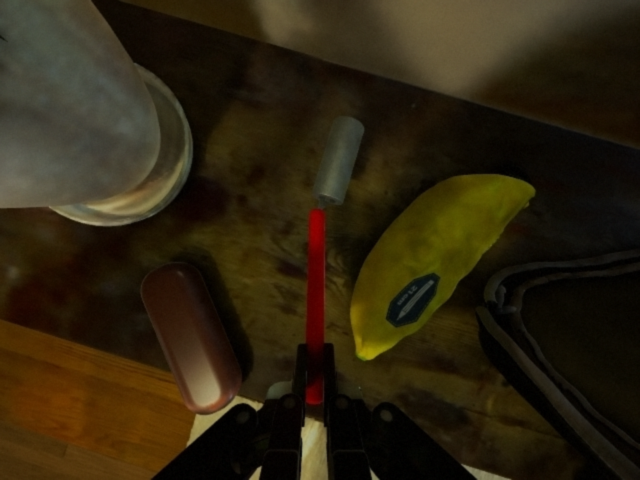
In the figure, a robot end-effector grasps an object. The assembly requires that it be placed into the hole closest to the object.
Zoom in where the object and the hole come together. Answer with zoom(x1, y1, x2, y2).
zoom(280, 170, 380, 270)
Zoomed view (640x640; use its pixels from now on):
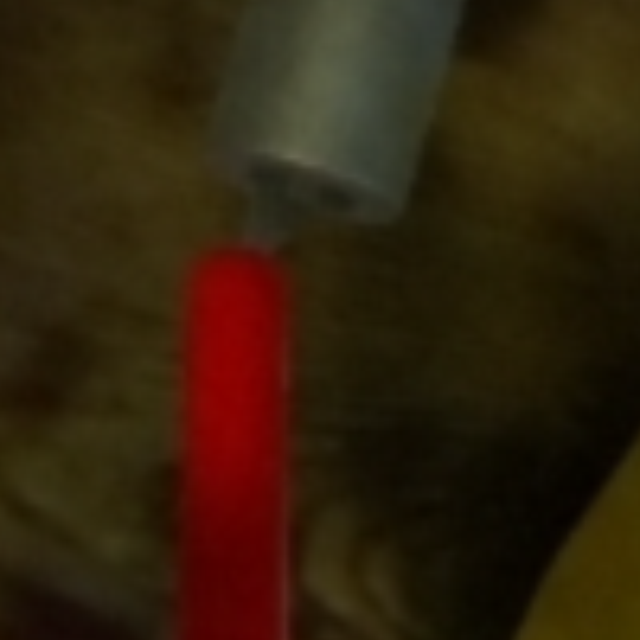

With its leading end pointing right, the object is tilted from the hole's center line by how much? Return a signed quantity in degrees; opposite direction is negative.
-14

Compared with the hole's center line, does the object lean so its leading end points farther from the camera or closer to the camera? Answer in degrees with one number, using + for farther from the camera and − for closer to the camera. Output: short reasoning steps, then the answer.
If it were straight, the object would be seen about 80° from end-on
It's seen about 63° from end-on
Its tail end leans 80 - 63 = 17° closer to the camera, so its leading end points farther from the camera
Answer: 17
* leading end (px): (238, 262)
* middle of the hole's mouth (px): (301, 188)
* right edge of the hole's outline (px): (356, 205)
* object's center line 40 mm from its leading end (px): (233, 579)
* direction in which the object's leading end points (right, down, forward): [0.01, -0.94, 0.33]
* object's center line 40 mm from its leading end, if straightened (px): (146, 576)
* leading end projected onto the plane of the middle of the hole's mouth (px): (261, 185)
